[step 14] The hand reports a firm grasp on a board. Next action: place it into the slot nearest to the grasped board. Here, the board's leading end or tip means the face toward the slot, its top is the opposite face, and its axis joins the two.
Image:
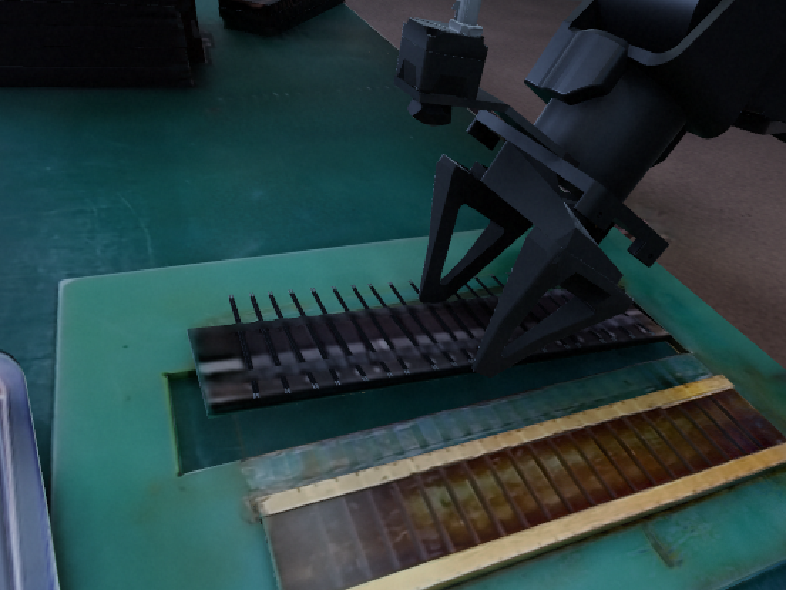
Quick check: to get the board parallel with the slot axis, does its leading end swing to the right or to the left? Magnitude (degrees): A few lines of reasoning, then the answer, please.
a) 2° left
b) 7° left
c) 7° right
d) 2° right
Leading end at (457, 337)
10 mm back along its center line: (460, 322)
If it were straight, that would be at (459, 323)
The difference has a component of 0.7 px to the right
At about 1.85 px/mm, that's 0.7 / 1.85 = 0.4 mm
Its top leans asin(0.4 / 10) = 2° that way, so its leading end points to the left
Answer: d
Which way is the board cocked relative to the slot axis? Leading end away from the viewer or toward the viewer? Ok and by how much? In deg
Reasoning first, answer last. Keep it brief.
Leading end at (457, 337)
10 mm back along its center line: (460, 322)
If it were straight, that would be at (459, 323)
The difference has a component of 1.3 px away from the viewer
At about 1.13 px/mm, that's 1.3 / 1.13 = 1.2 mm
Its top leans asin(1.2 / 10) = 7° that way, so its leading end points toward the viewer
Answer: 7° toward
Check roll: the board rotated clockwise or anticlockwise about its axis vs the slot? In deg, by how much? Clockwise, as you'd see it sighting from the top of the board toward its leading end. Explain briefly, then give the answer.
Across its leading end, its midline runs from (196, 372) to (636, 313)
Matched to the slot, that would run from (195, 367) to (640, 316)
So it's rolled about 2° anticlockwise
Answer: 2° anticlockwise
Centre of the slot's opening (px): (451, 361)
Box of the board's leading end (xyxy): [187, 288, 671, 419]
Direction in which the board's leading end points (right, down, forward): [-0.16, 0.78, 0.61]
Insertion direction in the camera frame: [-0.11, 0.71, 0.70]
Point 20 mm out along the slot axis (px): (456, 335)
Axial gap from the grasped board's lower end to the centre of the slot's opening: 18.7 mm
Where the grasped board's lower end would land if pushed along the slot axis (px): (452, 362)
